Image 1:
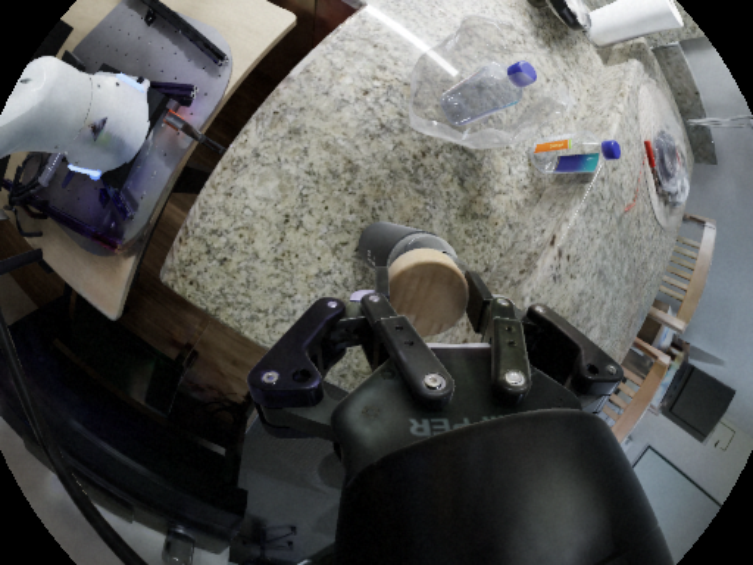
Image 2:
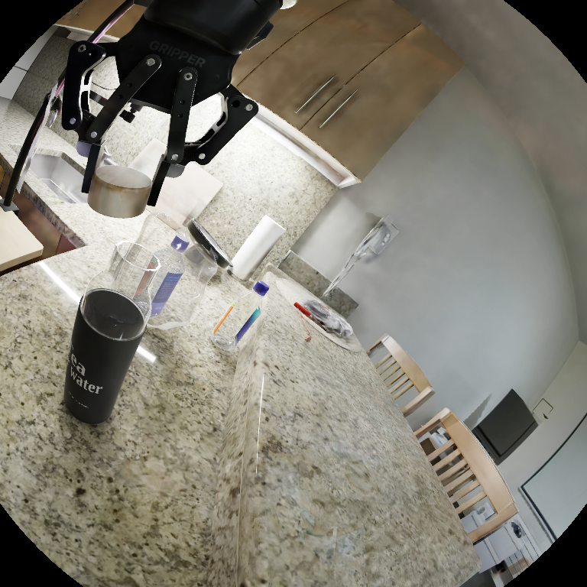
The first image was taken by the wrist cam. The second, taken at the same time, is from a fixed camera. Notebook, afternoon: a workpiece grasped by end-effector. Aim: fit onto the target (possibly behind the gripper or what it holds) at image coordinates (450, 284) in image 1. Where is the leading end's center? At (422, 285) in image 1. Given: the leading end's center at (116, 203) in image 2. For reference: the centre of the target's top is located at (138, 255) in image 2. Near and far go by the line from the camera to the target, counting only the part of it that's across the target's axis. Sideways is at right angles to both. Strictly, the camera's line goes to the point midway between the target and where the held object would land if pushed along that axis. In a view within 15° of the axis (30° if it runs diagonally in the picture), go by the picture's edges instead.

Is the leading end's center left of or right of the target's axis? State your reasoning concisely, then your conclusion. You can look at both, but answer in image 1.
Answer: Leading end at (422, 285), target at (450, 284)
Gap along the axis ≈ 29.2 mm
Pushed straight on, it lands at (407, 274)
Its miss has a component of 43.2 px left
Scale that way ≈ 1.21 px/mm
Offset = 43.2 / 1.21 = 35.7 mm
Answer: Left
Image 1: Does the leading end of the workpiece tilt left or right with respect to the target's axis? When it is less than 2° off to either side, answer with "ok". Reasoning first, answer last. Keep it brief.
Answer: Leading end at (422, 285)
20 mm back along its center line: (427, 299)
If it were straight, that would be at (435, 294)
The difference has a component of 7.5 px left
At about 1.59 px/mm, that's 7.5 / 1.59 = 4.7 mm
Its back end leans asin(4.7 / 20) = 14° that way, so its leading end points right
Answer: Right
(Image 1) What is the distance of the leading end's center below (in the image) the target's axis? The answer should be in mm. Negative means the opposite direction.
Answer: -10.2
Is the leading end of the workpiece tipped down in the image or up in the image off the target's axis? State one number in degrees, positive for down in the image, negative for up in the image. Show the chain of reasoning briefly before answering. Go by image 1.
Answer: Leading end at (422, 285)
20 mm back along its center line: (427, 299)
If it were straight, that would be at (435, 294)
The difference has a component of 4.2 px down in the image
At about 1.66 px/mm, that's 4.2 / 1.66 = 2.5 mm
Its back end leans asin(2.5 / 20) = 7° that way, so its leading end points up in the image
Answer: -7
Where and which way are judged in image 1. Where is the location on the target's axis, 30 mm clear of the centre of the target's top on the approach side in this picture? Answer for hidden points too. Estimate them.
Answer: (469, 296)
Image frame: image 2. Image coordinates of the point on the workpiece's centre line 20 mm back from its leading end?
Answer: (122, 179)
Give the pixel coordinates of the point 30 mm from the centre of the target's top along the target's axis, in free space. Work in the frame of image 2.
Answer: (155, 224)
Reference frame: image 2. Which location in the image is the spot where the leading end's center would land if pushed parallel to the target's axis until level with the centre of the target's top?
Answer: (101, 235)
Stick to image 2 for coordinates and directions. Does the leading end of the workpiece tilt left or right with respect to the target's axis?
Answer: Right
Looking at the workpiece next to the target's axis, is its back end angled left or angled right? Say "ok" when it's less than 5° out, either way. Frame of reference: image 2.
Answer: Left
